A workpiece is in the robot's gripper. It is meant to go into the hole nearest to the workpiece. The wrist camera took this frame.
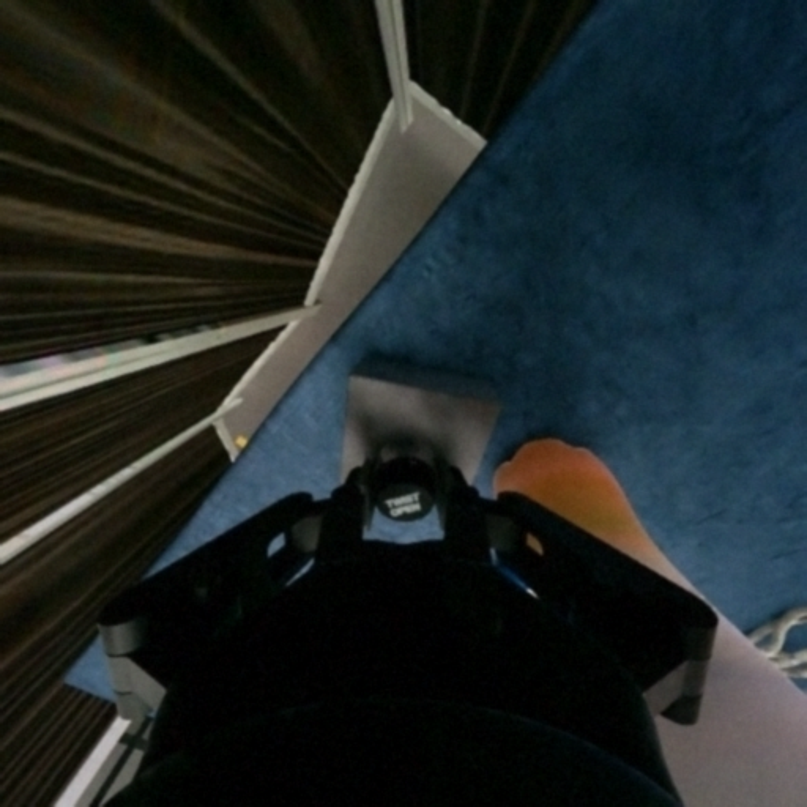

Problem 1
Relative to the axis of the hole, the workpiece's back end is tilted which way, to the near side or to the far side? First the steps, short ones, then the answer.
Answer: If it were straight, the workpiece would be seen about 42° from end-on
It's seen about 47° from end-on
Its back end leans 47 - 42 = 5° to the far side, so its leading end points to the near side
Final answer: Far side
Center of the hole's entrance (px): (407, 464)
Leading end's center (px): (405, 478)
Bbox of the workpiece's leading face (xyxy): [376, 456, 435, 498]
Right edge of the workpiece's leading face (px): (434, 480)
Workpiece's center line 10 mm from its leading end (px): (405, 492)
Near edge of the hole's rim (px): (409, 439)
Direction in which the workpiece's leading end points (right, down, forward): [0.01, -0.51, 0.86]
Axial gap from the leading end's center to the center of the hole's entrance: 12.6 mm
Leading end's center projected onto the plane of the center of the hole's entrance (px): (407, 464)
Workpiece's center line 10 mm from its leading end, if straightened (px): (404, 491)
